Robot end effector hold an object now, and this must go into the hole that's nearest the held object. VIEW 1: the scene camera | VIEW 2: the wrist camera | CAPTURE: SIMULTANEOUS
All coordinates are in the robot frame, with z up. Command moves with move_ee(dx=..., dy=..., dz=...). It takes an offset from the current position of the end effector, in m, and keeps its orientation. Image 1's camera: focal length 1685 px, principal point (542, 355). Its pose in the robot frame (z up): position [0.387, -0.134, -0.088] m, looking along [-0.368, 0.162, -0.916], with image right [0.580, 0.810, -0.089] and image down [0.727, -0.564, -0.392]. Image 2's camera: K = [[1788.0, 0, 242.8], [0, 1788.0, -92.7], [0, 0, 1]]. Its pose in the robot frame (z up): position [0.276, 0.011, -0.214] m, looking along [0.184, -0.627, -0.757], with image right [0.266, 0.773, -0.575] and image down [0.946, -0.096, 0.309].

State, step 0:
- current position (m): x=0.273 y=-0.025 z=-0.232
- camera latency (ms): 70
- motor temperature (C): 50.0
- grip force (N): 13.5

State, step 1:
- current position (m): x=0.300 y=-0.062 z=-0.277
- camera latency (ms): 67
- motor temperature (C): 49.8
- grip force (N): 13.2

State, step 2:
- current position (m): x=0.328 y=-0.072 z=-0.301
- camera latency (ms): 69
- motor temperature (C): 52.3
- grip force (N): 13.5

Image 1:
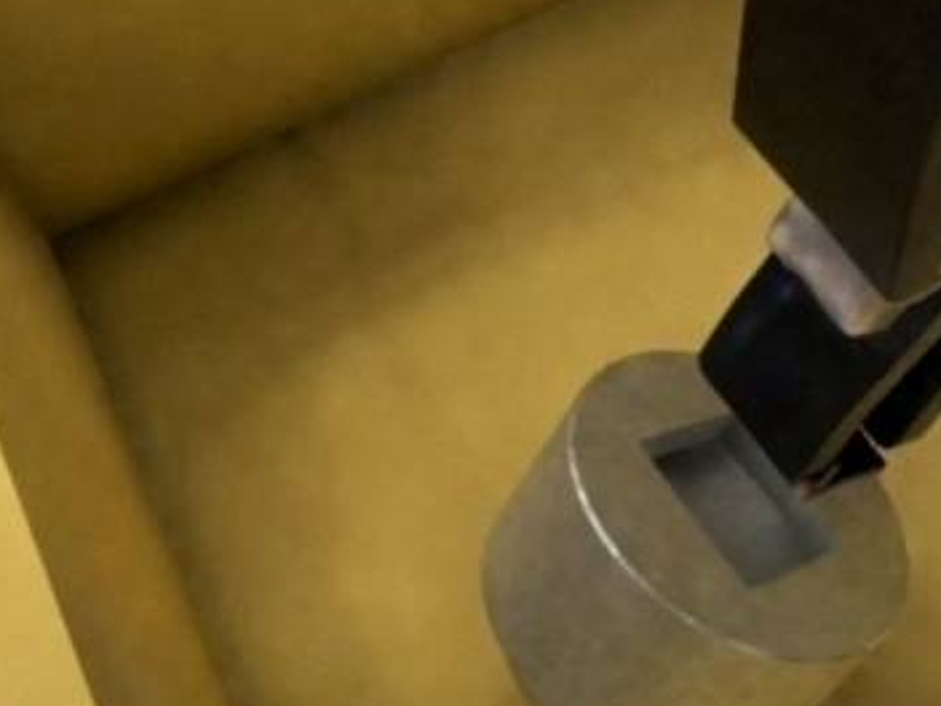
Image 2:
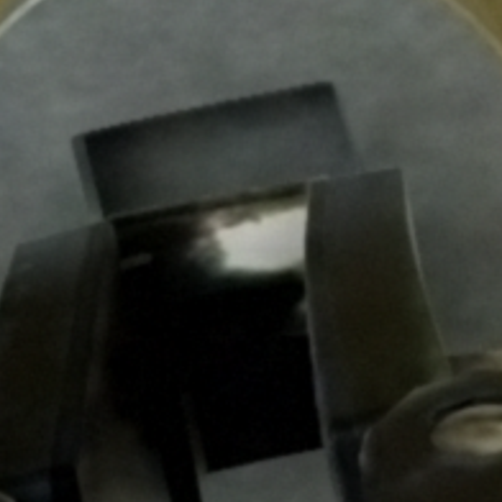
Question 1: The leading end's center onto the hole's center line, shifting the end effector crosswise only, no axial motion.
move_ee(dx=0.000, dy=-0.001, dz=0.000)

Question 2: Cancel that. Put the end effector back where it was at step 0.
move_ee(dx=-0.055, dy=0.047, dz=0.069)
